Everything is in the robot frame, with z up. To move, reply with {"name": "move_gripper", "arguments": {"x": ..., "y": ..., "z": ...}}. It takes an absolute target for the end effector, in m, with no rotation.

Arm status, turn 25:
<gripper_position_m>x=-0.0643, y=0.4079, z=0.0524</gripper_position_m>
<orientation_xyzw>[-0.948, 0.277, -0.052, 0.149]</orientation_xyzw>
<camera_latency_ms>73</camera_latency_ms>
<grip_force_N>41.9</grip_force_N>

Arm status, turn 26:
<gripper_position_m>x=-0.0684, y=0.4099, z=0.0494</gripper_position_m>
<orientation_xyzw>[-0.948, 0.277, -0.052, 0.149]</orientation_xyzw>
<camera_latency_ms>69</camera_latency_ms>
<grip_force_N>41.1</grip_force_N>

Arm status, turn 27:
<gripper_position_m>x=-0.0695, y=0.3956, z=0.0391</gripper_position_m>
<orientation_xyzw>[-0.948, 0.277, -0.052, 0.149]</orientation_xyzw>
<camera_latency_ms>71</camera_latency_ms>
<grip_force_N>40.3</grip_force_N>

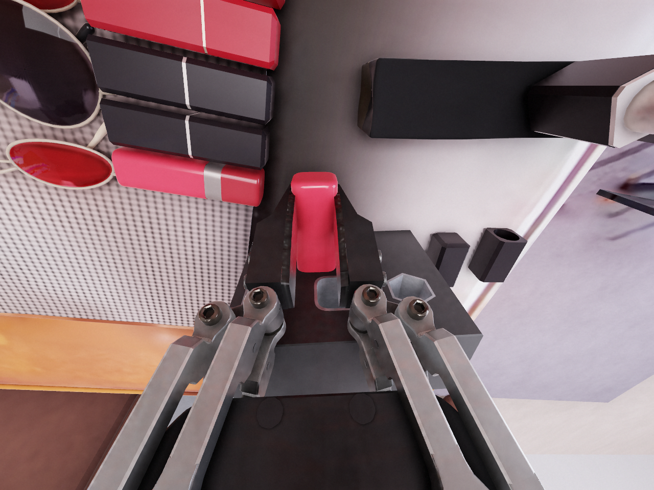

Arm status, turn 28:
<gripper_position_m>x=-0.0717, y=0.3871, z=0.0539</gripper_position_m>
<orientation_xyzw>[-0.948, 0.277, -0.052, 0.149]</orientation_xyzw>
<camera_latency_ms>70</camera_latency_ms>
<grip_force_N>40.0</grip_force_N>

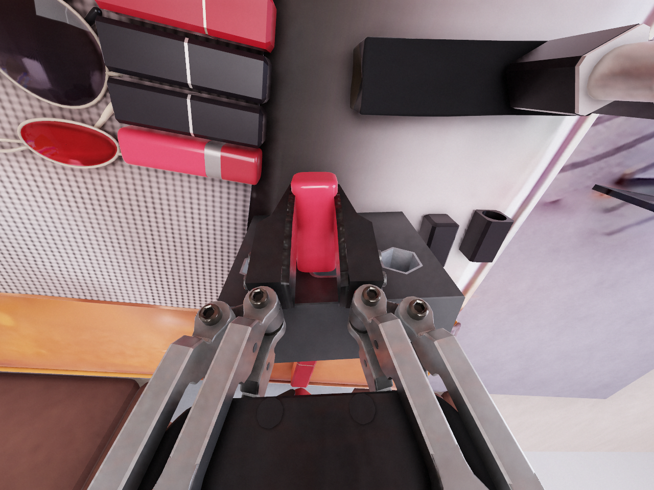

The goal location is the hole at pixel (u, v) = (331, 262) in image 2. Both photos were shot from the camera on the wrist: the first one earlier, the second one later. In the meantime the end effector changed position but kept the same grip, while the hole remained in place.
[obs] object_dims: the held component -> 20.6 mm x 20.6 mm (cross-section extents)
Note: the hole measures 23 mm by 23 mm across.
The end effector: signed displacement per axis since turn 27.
x=-0.0022, y=-0.0085, z=0.0148
